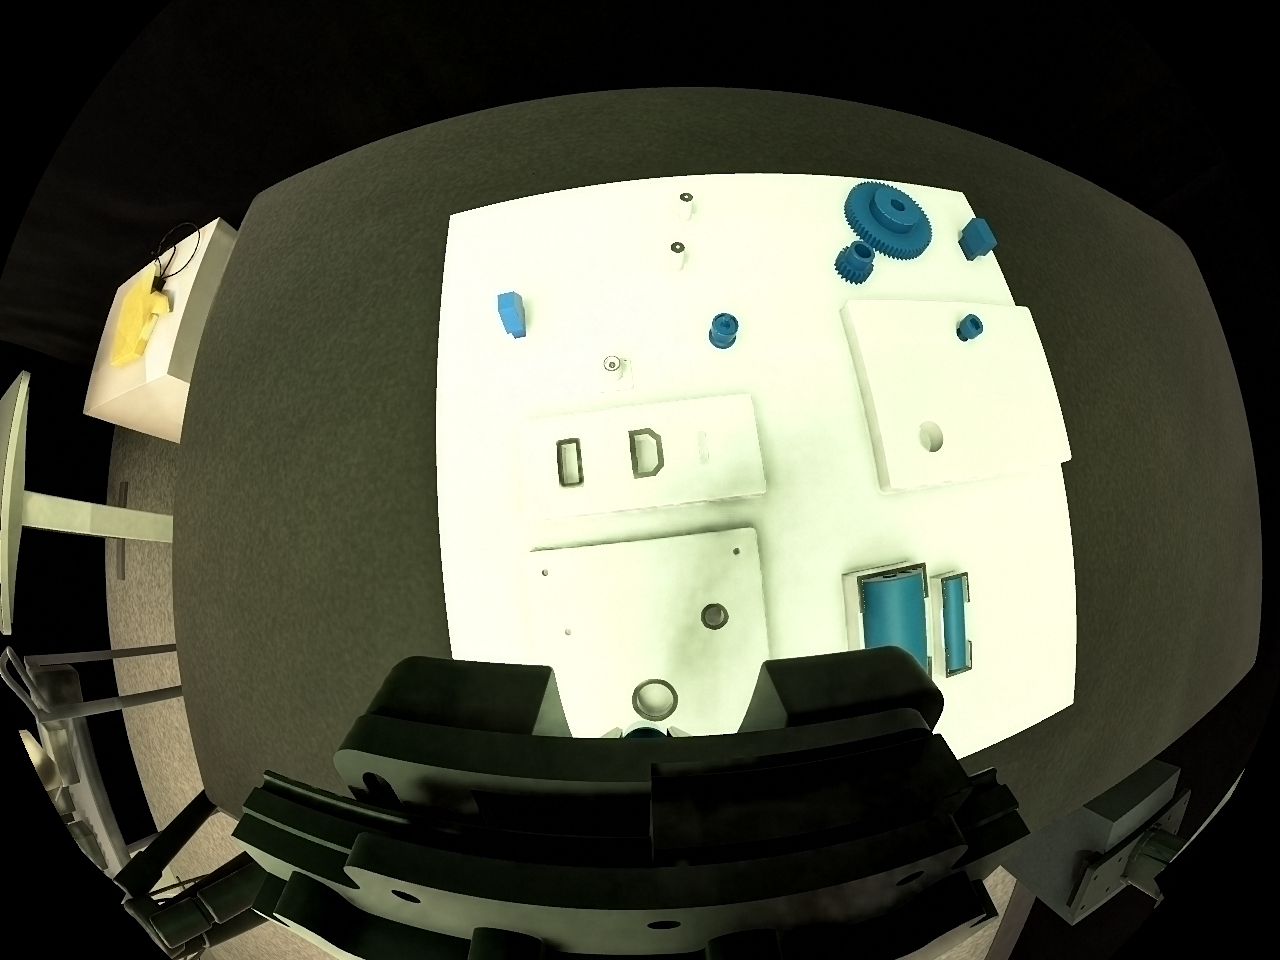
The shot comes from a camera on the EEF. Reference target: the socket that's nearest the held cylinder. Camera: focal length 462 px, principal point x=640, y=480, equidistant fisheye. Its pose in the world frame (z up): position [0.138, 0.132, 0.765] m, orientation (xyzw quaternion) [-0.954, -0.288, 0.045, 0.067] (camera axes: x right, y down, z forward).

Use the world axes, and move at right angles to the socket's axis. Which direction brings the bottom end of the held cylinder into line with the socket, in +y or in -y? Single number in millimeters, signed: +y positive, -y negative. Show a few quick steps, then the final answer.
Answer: Move right ≈ 3.6 mm, along [0.87, 0.50, 0.00]
Move away from the camera ≈ -5.6 mm, along [0.50, -0.87, 0.00]
y: 3.6 × 0.5 + -5.6 × -0.87 = 6.7 mm
=> 6.7
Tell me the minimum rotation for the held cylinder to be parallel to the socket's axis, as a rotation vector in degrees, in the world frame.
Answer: [17, 8, 0]
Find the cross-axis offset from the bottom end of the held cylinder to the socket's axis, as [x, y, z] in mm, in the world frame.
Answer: [0.3, 6.7, 0.0]
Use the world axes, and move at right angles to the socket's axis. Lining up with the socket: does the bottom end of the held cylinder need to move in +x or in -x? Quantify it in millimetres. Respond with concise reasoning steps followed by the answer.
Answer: Move right ≈ 3.6 mm, along [0.87, 0.50, 0.00]
Move away from the camera ≈ -5.6 mm, along [0.50, -0.87, 0.00]
x: 3.6 × 0.87 + -5.6 × 0.5 = 0.3 mm
=> 0.3 mm +x
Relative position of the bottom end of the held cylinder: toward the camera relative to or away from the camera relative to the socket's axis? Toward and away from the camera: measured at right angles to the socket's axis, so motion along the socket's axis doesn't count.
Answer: away
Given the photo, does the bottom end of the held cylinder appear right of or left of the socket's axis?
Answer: left
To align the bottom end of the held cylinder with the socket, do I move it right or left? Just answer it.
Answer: right
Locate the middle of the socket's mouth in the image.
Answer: x=655, y=700
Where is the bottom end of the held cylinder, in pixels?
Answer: x=643, y=739
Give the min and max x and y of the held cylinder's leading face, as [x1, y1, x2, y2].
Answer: [623, 720, 663, 758]
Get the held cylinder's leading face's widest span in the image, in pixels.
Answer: 40
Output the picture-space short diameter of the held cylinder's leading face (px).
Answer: 38
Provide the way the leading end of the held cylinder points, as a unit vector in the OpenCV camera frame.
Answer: [-0.01, 0.46, 0.89]
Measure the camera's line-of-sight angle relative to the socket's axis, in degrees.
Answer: 18
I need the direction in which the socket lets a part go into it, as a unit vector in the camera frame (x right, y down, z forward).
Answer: [0.05, 0.15, 0.99]
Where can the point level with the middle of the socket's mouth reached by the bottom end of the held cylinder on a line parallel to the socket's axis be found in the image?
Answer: x=646, y=710
